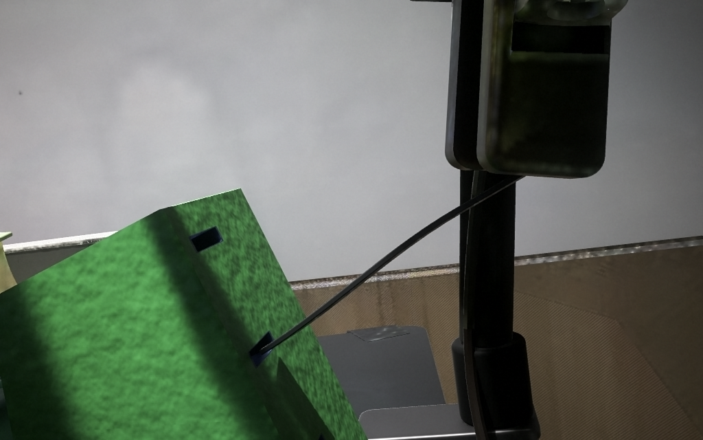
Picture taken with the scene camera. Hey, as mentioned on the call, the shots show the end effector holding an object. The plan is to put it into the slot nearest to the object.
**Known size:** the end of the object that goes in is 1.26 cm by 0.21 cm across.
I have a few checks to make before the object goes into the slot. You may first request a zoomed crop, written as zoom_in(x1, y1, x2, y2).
zoom_in(200, 150, 490, 440)
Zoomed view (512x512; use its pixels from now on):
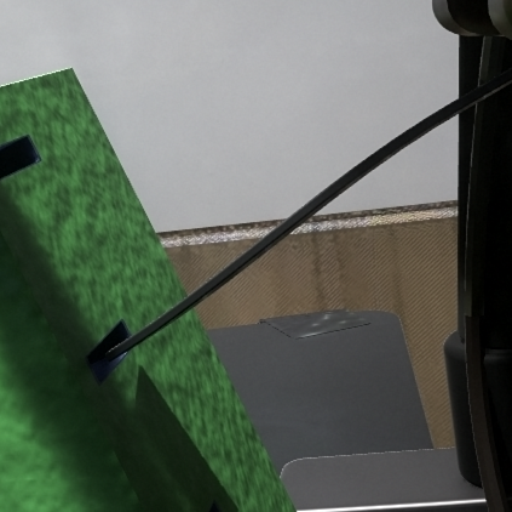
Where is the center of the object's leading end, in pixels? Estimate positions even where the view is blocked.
[119, 350]
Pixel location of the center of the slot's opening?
[111, 350]
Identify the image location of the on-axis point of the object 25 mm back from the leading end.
[285, 238]
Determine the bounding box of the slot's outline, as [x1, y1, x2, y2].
[86, 320, 133, 383]
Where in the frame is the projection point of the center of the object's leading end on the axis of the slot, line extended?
[117, 347]
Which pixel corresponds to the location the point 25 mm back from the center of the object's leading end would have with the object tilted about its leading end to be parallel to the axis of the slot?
[299, 268]
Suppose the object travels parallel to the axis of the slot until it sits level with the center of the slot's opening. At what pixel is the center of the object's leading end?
[113, 353]
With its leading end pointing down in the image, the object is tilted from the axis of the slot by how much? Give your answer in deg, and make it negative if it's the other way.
9
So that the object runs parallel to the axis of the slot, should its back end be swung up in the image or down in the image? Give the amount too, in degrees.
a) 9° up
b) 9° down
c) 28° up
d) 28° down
b
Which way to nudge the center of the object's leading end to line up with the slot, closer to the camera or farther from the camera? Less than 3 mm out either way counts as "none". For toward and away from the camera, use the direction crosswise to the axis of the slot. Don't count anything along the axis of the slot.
none
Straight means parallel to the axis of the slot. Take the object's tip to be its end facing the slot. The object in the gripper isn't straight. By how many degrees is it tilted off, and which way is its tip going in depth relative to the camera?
2°, tip toward the camera
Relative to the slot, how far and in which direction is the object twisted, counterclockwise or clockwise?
It's twisted 8° clockwise.
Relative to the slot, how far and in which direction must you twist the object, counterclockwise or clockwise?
Twist it 8° counterclockwise.
